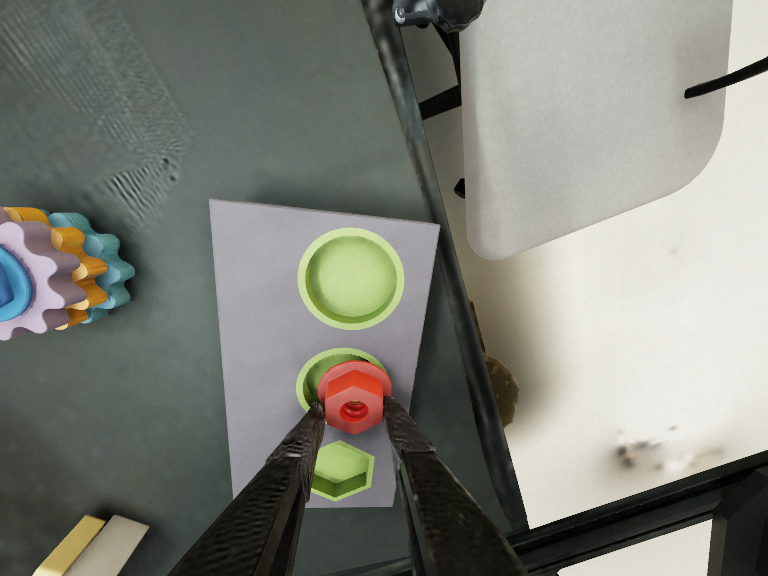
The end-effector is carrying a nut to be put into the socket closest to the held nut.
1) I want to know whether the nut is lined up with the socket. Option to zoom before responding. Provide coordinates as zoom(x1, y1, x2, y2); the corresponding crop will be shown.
zoom(300, 260, 500, 460)
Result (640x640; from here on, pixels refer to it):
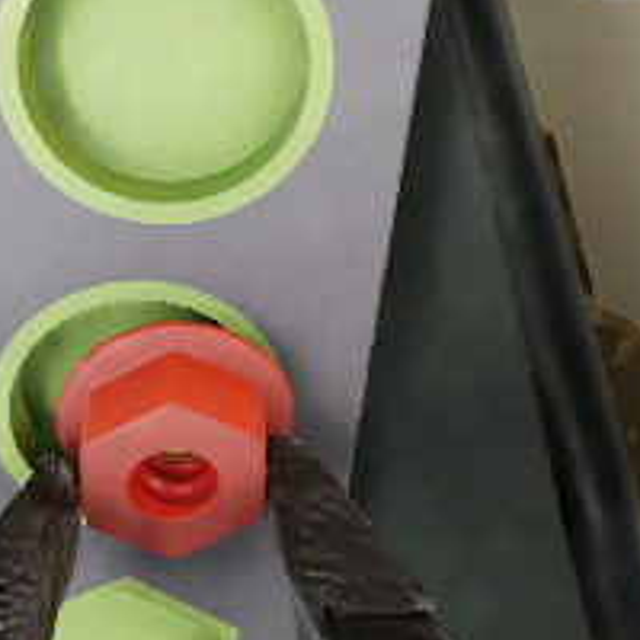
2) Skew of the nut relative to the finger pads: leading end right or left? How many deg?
0°
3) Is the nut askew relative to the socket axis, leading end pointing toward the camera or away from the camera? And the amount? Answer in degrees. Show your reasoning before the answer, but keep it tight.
Leading end at (177,414)
10 mm back along its center line: (174,468)
If it were straight, that would be at (175,463)
The difference has a component of 5.1 px away from the camera
At about 6.05 px/mm, that's 5.1 / 6.05 = 0.8 mm
Its back end leans asin(0.8 / 10) = 5° that way, so its leading end points toward the camera
Final answer: toward, 5°
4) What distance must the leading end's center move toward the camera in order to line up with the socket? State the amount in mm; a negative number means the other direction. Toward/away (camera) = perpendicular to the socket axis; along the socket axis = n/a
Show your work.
Leading end at (177,414), socket at (139,412)
Gap along the axis ≈ 2.2 mm
Pushed straight in, it lands at (177,404)
Its miss has a component of 9.6 px toward the camera
Scale that way ≈ 5.62 px/mm
Offset = 9.6 / 5.62 = 1.7 mm
Final answer: -1.7
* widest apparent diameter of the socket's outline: 258 px
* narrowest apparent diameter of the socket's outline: 214 px
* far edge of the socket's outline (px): (133,515)
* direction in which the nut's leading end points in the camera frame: [-0.07, -0.37, 0.93]
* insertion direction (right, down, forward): [-0.08, -0.29, 0.95]
